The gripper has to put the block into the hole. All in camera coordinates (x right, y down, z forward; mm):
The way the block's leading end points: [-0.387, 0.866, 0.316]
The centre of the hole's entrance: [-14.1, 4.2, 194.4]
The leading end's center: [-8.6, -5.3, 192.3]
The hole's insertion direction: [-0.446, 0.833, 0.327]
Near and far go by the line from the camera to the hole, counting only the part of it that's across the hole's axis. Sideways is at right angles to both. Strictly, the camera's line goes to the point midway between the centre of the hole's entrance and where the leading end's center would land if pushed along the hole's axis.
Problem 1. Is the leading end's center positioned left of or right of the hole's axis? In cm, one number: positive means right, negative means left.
0.04
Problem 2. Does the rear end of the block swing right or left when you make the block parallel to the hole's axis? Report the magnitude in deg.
3.8° right
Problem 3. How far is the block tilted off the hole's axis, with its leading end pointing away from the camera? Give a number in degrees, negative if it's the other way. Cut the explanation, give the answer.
-0.8
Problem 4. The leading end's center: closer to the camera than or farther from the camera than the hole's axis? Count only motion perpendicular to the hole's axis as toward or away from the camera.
Farther
